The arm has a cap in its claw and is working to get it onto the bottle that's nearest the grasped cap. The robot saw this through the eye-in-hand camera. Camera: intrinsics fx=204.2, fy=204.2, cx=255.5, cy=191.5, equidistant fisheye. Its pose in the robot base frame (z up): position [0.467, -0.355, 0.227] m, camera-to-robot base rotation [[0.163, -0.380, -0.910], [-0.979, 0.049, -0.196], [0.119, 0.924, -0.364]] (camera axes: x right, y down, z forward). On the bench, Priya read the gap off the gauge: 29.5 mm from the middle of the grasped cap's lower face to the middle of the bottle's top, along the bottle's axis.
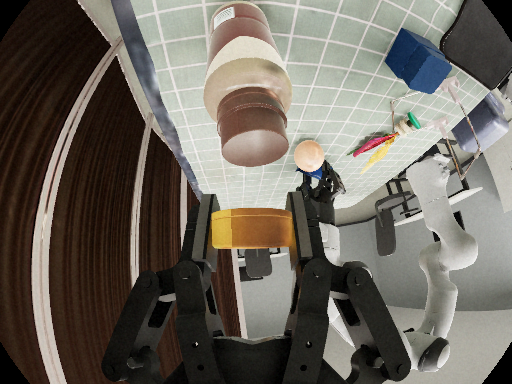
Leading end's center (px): (251,214)
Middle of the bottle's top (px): (255,151)
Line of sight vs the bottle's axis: 57°
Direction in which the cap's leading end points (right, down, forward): [-0.02, -0.96, 0.26]
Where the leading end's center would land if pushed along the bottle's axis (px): (245,163)
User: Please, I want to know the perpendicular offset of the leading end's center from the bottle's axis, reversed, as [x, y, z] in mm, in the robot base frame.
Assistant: [12.2, -3.5, 0.0]
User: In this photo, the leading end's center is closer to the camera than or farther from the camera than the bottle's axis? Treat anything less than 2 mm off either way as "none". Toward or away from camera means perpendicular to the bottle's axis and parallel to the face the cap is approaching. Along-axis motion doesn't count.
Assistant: Farther
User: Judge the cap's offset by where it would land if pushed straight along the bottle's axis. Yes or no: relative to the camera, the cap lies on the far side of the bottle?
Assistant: Yes
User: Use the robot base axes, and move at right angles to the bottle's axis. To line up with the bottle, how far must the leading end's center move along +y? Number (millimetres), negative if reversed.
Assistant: -3.5
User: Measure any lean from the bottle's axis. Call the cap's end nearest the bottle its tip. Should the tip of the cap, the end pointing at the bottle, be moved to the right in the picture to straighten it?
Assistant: No
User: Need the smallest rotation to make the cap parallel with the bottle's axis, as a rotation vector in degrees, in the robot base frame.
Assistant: [4, 7, 0]
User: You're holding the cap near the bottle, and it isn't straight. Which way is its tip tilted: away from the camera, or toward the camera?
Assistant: toward
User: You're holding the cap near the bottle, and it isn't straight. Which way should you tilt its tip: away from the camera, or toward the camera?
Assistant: away
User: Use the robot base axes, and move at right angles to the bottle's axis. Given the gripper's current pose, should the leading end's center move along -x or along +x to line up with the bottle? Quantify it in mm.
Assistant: +x, 12.2 mm
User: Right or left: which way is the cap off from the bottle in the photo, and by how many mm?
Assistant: Left, 5.9 mm
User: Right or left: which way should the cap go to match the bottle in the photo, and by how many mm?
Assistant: Right, 5.9 mm
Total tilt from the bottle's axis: 8°
